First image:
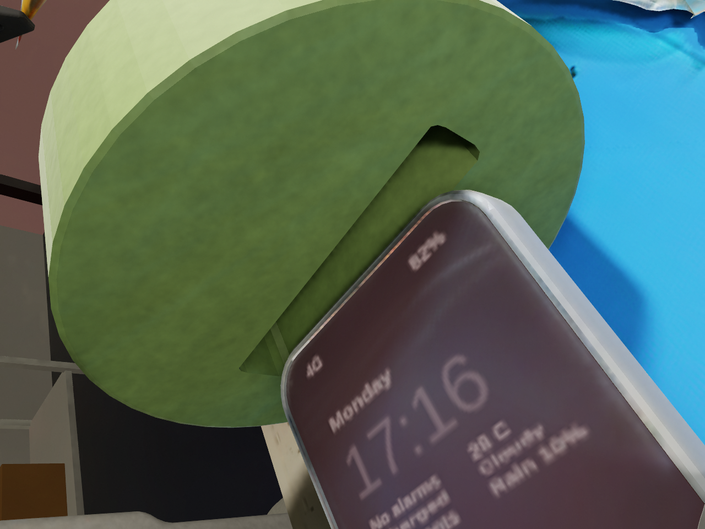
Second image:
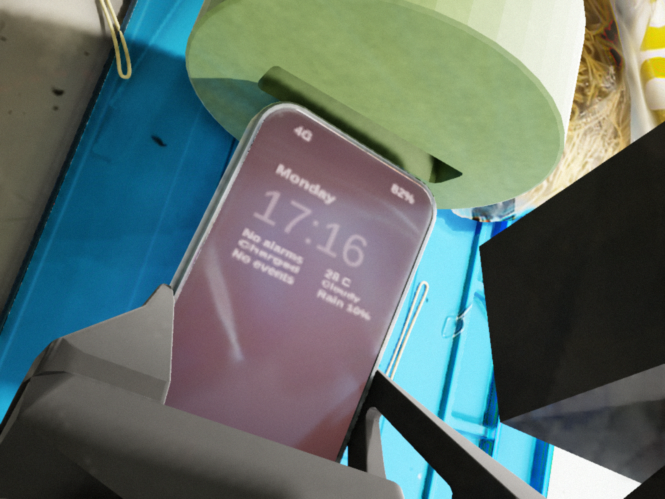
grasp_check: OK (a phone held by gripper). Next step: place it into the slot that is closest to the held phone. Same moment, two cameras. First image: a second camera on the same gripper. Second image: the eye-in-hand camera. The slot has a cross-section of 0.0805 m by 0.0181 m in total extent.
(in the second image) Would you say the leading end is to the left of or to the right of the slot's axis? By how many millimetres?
0.4 mm left
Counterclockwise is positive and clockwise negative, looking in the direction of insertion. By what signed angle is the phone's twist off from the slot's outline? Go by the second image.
+2°
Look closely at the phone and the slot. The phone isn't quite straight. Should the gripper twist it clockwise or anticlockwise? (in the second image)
clockwise
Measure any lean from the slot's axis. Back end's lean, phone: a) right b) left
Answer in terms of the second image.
b
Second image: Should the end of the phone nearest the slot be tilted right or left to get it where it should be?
left
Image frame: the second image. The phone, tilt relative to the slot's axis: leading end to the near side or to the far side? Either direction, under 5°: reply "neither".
neither
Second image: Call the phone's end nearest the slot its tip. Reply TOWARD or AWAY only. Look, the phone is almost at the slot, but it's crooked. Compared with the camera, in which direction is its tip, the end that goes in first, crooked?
TOWARD
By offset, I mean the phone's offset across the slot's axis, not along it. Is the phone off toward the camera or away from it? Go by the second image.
away
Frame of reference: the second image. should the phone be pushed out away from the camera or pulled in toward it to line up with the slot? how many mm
pulled in toward the camera, 2.2 mm
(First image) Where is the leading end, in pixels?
[367, 283]
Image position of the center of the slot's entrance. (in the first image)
[351, 269]
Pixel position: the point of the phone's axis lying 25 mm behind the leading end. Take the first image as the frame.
[417, 372]
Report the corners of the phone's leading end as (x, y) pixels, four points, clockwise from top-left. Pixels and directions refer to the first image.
[436, 185], [470, 197], [315, 358], [279, 358]
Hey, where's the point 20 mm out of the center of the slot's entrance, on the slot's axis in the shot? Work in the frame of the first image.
[386, 331]
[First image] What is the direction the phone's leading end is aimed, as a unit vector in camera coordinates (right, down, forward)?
[-0.41, -0.75, 0.52]
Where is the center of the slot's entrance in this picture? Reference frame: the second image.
[364, 132]
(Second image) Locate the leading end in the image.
[359, 147]
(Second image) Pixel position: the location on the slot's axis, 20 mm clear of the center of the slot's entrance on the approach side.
[349, 183]
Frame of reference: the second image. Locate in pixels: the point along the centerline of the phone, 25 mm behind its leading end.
[331, 209]
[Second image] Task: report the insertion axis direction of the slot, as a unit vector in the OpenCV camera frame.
[0.27, -0.93, 0.25]
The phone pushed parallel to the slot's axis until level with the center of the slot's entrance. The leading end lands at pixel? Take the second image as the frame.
[363, 135]
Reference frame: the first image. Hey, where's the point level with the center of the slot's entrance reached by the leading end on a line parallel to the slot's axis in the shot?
[359, 269]
